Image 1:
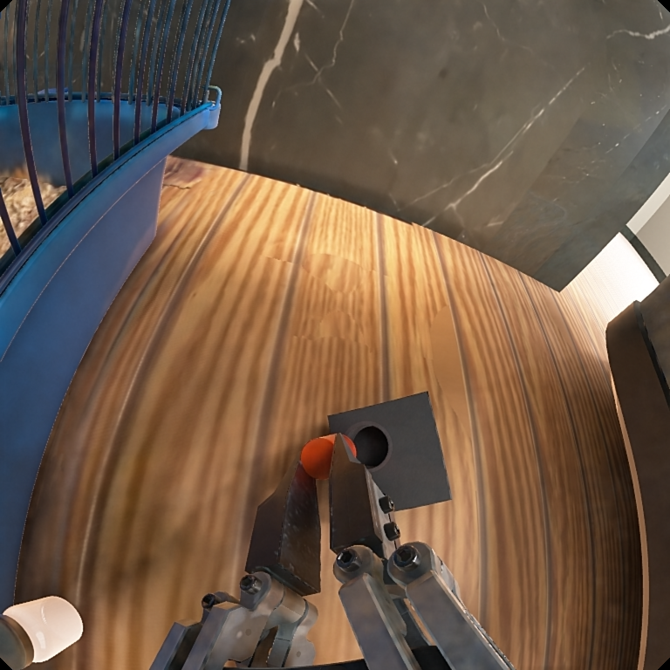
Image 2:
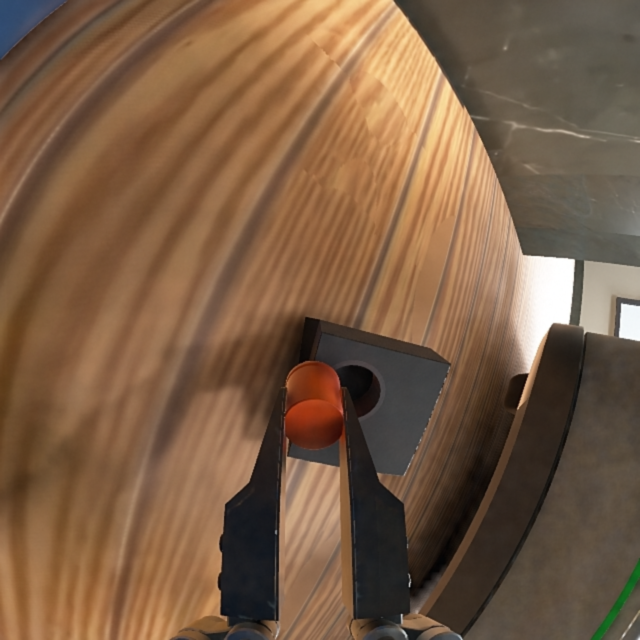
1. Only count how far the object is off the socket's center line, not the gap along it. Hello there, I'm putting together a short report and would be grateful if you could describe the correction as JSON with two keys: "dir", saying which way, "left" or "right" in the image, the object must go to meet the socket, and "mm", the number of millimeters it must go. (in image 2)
{"dir": "right", "mm": 12.1}
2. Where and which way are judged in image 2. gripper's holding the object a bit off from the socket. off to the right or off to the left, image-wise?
to the left
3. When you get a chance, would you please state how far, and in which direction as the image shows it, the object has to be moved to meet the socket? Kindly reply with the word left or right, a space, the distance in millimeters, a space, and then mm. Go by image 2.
right 12.1 mm
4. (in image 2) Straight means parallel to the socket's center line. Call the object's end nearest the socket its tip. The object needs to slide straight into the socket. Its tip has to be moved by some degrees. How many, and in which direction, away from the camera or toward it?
4 degrees, away from the camera.
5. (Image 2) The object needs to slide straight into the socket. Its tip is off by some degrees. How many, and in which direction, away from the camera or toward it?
4 degrees, toward the camera.
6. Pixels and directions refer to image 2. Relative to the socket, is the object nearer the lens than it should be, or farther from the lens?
Nearer
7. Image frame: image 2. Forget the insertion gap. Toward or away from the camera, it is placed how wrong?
Too much toward the camera
